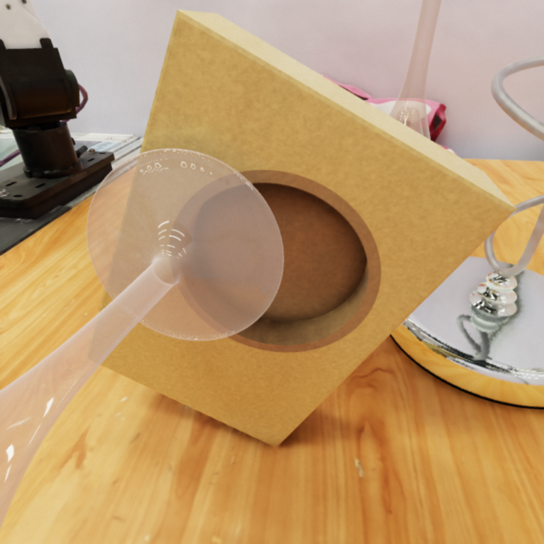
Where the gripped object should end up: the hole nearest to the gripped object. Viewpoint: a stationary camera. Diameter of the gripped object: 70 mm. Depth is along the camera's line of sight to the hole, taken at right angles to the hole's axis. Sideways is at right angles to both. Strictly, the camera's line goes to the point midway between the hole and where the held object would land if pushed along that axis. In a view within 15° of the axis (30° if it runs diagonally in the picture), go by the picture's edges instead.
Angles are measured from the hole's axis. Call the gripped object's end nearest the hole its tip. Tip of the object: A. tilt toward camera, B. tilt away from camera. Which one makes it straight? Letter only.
A

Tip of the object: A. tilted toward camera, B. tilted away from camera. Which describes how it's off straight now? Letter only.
B

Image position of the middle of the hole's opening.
(270, 274)

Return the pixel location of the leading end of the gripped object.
(184, 253)

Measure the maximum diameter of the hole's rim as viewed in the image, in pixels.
192

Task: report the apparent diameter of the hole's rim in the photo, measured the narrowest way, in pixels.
157

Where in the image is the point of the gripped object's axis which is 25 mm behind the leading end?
(153, 283)

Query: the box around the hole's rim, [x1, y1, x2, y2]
[179, 182, 368, 344]

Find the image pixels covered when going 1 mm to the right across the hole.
2.6

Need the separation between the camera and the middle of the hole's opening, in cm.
14.0 cm

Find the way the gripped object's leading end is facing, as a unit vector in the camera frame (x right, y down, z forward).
[0.14, -0.40, 0.91]

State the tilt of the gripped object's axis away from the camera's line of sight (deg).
30

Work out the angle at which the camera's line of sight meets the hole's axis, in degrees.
35

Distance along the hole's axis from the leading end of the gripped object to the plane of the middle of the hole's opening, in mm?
9.6 mm

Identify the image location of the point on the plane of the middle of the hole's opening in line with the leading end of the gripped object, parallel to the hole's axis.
(194, 240)

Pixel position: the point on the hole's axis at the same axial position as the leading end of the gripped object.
(265, 289)

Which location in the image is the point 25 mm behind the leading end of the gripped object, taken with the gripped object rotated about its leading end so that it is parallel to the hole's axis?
(152, 295)
